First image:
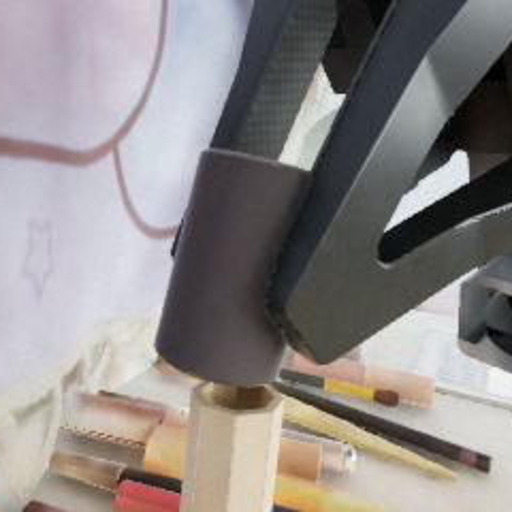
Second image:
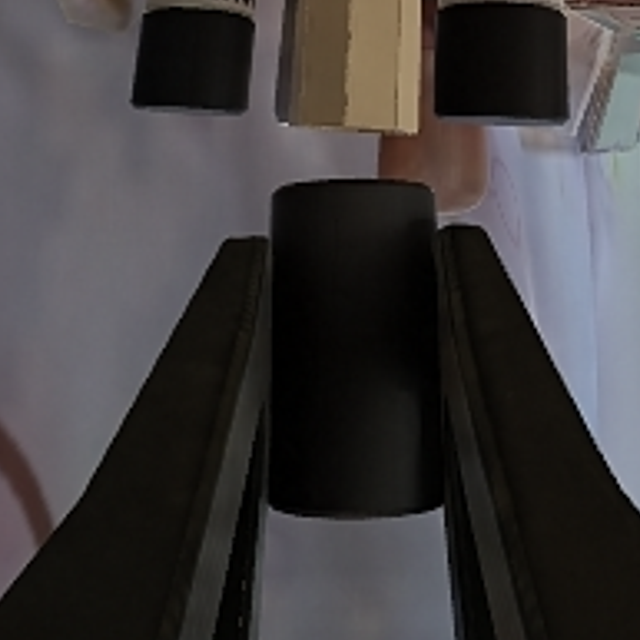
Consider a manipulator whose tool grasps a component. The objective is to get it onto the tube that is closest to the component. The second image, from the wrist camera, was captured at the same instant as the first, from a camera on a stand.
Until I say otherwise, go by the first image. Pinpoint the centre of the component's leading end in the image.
(216, 360)
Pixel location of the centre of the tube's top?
(238, 393)
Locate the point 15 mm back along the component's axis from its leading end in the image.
(241, 260)
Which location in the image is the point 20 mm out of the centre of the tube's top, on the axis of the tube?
(252, 265)
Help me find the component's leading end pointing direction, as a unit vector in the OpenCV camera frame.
[-0.24, 0.97, 0.07]
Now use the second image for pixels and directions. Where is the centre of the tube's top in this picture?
(353, 130)
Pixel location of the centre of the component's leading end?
(353, 189)
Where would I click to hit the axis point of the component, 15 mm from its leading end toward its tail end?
(355, 340)
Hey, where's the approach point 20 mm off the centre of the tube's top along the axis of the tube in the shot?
(343, 334)
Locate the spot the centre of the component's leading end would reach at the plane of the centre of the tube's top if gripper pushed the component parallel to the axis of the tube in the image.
(355, 132)
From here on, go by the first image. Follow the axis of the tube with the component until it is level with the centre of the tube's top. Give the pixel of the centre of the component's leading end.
(212, 400)
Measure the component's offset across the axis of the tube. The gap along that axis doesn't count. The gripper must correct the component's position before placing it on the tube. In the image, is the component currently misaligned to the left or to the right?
To the left
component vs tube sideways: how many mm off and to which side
4 mm, left
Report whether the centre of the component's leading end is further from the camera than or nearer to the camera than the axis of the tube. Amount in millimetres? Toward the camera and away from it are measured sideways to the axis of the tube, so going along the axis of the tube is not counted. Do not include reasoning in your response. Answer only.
nearer, 3 mm
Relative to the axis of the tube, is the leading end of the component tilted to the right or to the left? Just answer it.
left
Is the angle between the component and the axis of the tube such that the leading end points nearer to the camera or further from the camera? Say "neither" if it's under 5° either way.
neither
